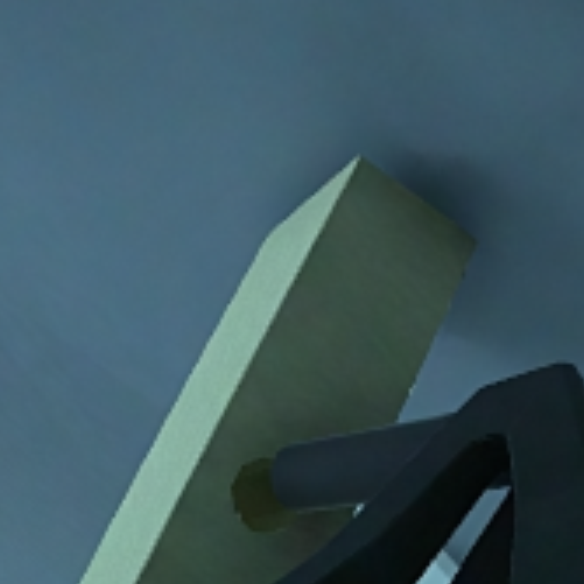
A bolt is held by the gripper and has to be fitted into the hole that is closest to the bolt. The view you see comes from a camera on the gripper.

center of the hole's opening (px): [268, 496]
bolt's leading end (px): [296, 478]
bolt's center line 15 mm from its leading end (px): [363, 467]
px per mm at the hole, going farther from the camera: 5.5
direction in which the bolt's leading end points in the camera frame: [-0.68, 0.09, 0.73]
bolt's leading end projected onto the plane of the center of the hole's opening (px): [276, 484]
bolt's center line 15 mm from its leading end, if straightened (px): [337, 464]
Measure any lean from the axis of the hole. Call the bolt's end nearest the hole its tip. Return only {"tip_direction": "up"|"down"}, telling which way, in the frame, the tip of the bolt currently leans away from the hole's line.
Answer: {"tip_direction": "up"}
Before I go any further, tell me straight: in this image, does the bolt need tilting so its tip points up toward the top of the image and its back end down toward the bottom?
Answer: No
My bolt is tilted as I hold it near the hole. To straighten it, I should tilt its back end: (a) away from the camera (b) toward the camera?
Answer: b
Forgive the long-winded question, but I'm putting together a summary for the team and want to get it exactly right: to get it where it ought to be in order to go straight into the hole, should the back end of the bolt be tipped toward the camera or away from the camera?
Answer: Toward
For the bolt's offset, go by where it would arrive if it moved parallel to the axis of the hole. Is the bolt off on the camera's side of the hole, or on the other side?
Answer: the other side
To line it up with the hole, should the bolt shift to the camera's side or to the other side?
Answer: the camera's side
